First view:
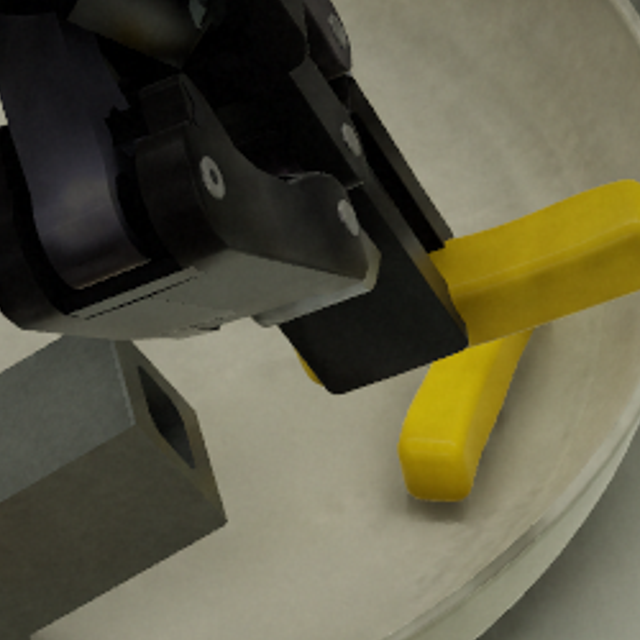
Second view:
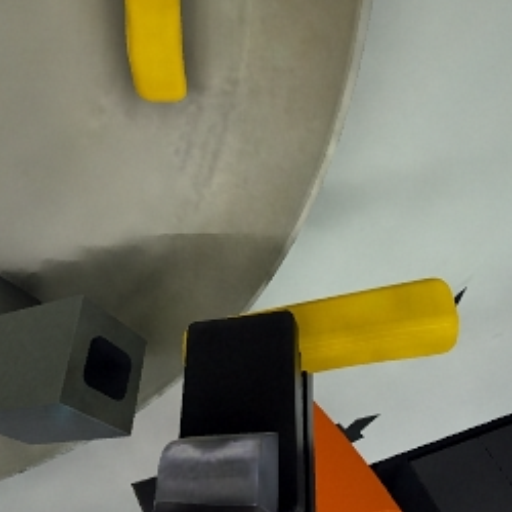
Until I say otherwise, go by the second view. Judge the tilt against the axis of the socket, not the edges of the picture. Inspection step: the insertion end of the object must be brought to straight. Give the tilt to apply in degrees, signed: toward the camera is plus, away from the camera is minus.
-12.4°

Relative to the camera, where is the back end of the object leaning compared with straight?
Away from the camera
